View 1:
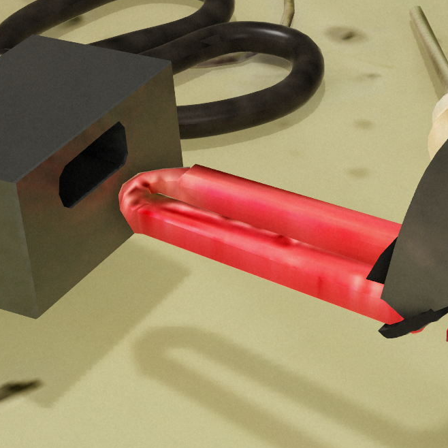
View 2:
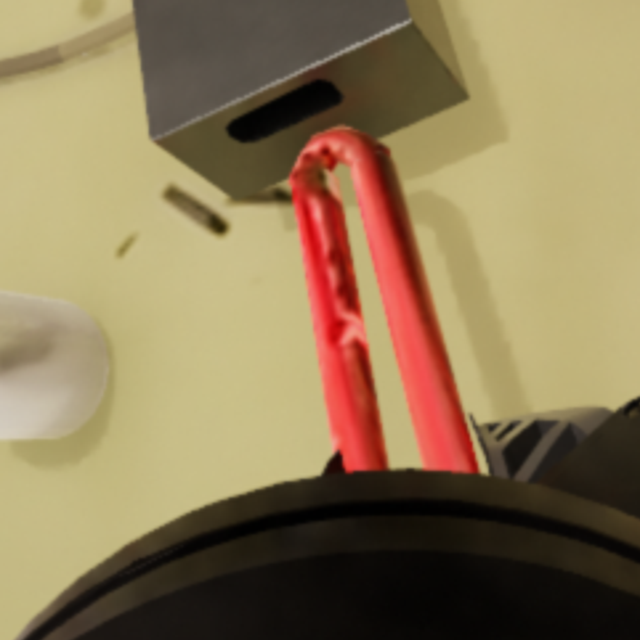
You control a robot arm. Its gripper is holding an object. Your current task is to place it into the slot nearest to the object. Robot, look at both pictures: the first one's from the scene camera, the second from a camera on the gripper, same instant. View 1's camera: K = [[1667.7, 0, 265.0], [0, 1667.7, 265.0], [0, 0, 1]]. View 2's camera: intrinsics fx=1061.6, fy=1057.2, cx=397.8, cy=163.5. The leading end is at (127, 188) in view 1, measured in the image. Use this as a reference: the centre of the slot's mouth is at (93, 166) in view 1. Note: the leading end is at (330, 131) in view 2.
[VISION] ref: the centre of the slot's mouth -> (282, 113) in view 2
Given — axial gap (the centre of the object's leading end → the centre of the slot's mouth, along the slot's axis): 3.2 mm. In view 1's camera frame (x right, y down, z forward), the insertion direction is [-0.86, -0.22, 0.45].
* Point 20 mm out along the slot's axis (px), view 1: (174, 184)
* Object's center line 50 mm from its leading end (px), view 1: (330, 255)
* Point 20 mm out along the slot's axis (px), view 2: (300, 198)
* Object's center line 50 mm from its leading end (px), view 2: (378, 368)
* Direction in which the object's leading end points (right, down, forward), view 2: [-0.20, -0.87, 0.45]
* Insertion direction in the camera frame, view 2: [-0.22, -0.83, 0.51]
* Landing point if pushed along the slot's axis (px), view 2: (327, 118)
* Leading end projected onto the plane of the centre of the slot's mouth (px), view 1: (114, 185)
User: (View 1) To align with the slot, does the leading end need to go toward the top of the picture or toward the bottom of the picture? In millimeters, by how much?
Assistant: Up, 3 mm
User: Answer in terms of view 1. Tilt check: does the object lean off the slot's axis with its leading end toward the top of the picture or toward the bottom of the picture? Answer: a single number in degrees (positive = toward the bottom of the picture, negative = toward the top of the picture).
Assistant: -4
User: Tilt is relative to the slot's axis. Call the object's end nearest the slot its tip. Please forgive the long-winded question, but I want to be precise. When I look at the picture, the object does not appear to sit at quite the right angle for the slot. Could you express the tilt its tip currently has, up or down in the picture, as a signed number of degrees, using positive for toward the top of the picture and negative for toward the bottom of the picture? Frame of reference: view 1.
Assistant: +4°
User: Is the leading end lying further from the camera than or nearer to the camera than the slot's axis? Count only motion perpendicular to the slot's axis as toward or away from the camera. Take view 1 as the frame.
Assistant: Further
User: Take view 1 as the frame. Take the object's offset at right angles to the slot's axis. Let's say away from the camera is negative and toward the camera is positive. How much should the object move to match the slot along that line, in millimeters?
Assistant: +10 mm
